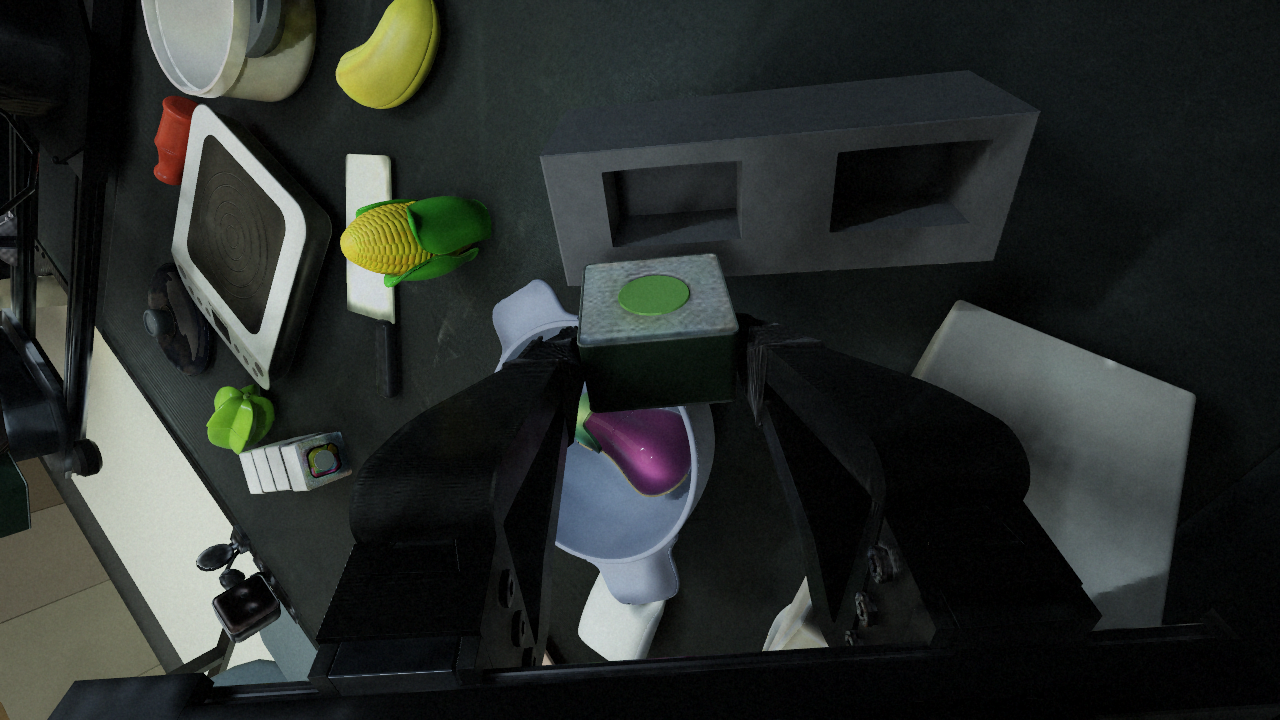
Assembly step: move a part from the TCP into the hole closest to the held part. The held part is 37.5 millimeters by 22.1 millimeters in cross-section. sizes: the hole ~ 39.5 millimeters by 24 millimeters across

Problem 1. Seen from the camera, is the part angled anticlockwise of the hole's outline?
No
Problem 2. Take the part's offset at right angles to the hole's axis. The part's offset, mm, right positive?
-4.4 mm
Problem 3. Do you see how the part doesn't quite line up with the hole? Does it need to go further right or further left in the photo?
It needs to go further right.
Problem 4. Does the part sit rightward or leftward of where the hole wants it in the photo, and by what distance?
Leftward, 4.4 mm
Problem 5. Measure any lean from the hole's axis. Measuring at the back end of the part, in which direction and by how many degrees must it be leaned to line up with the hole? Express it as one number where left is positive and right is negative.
+6°
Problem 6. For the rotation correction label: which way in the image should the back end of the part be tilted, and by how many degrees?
Left, 6°
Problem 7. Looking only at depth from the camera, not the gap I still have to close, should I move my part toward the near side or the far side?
Toward the near side.
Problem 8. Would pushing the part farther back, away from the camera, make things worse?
Yes
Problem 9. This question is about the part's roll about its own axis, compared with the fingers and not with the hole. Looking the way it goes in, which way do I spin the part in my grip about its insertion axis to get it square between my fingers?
Clockwise
